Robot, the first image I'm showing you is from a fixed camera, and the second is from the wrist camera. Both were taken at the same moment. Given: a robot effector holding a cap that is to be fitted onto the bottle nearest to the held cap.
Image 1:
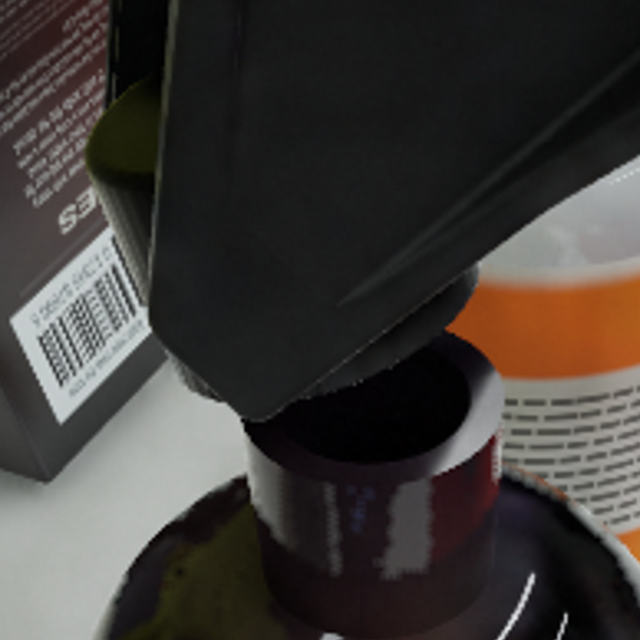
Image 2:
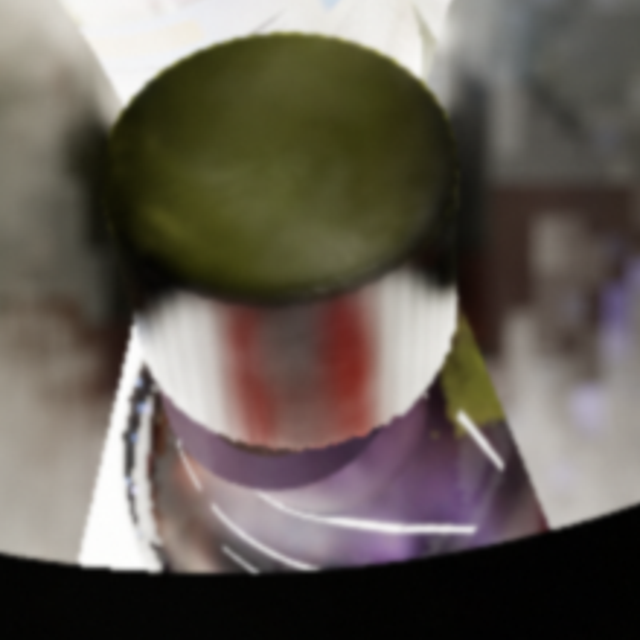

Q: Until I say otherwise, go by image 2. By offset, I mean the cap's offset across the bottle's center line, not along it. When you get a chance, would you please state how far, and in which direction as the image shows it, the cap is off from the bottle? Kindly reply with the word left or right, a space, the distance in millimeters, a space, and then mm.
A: right 3 mm
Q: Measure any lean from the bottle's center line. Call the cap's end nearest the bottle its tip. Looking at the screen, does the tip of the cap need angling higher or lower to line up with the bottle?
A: Higher
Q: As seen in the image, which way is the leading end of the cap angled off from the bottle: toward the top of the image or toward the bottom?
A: bottom
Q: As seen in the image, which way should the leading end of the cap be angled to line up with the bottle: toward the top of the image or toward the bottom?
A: top
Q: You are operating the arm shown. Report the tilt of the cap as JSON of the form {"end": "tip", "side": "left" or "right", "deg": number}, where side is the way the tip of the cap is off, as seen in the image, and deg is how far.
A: {"end": "tip", "side": "left", "deg": 11}
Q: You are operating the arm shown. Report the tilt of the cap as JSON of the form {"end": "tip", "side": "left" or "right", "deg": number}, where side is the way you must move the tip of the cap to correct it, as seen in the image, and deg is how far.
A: {"end": "tip", "side": "right", "deg": 11}
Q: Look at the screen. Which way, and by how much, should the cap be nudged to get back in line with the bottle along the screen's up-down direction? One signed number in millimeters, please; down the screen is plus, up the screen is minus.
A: +3 mm
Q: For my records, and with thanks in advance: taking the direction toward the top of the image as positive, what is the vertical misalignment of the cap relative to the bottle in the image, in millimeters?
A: +3 mm
